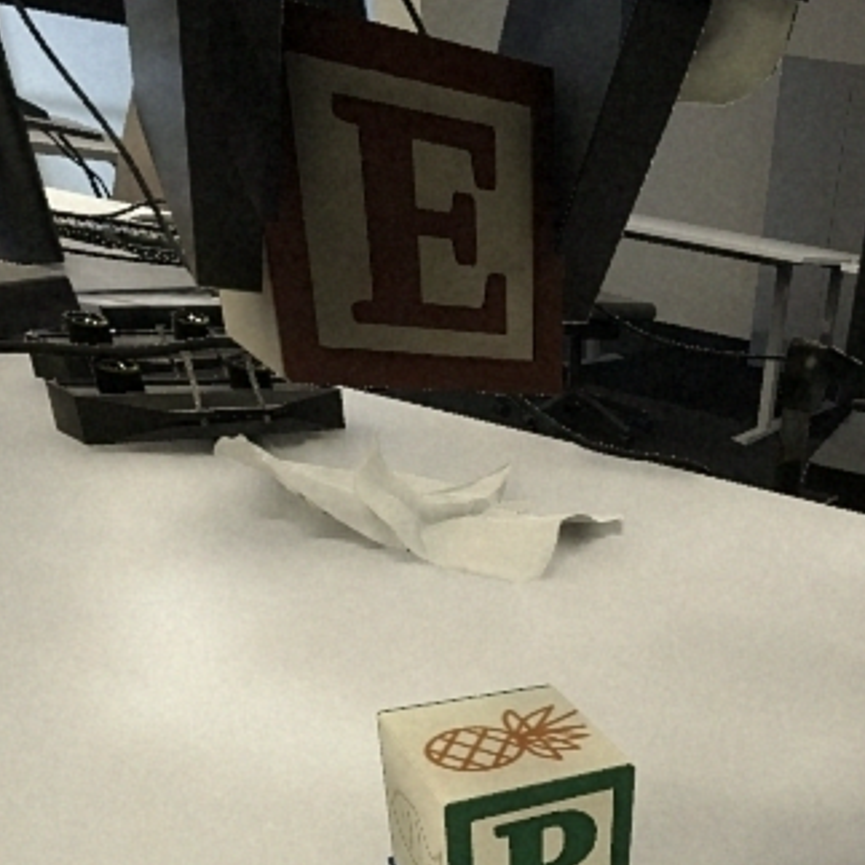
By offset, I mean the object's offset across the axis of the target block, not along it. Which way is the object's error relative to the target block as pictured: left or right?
Left
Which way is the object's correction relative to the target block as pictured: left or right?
Right
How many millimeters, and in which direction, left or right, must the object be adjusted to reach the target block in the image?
12 mm, right
